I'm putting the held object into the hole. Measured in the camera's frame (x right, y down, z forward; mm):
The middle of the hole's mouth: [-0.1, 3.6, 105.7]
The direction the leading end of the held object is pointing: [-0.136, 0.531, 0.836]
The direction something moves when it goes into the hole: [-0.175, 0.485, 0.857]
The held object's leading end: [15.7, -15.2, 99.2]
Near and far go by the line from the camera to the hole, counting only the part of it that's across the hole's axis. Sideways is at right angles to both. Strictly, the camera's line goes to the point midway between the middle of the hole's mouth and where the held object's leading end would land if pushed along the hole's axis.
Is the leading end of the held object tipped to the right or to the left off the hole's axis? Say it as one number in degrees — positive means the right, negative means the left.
+3
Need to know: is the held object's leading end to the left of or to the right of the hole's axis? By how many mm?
Right, 7 mm
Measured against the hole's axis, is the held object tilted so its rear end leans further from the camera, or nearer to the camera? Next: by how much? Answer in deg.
Further, 2°
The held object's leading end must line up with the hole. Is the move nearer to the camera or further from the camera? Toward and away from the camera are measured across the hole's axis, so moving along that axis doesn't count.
Nearer
